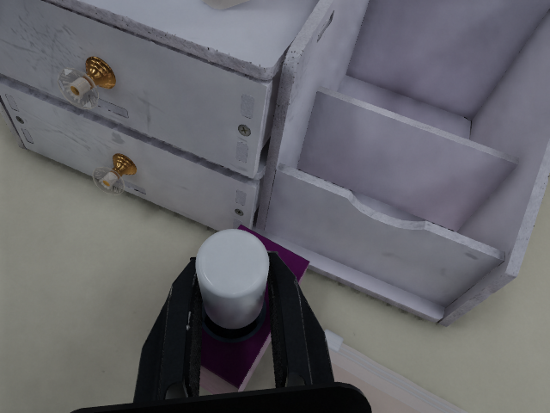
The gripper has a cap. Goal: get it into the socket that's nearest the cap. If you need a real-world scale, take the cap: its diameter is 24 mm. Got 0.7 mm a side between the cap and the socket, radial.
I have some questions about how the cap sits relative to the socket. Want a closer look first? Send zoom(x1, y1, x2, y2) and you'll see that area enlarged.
zoom(130, 180, 300, 350)
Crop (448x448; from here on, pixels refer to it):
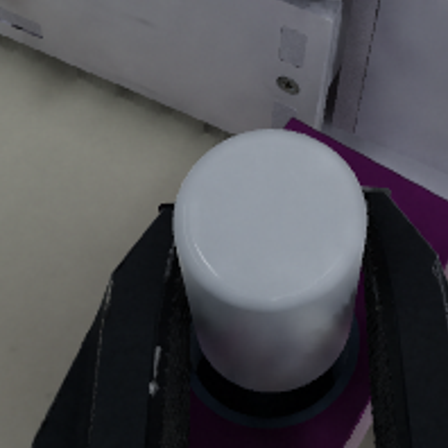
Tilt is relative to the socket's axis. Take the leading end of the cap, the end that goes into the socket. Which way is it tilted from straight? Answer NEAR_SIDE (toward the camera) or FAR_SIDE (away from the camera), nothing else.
FAR_SIDE
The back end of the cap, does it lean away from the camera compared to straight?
No
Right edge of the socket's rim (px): [349, 344]
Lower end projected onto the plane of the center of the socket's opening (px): [271, 331]
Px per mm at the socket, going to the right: 6.3
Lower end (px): [273, 312]
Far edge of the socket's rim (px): [278, 264]
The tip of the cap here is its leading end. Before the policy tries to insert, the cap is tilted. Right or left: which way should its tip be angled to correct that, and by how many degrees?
Left, 2 degrees
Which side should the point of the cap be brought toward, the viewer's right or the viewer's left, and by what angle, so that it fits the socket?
The viewer's left, 2°
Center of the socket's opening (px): [269, 337]
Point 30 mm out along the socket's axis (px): [279, 253]
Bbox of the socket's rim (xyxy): [188, 264, 349, 417]
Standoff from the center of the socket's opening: 7 mm
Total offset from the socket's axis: 1 mm
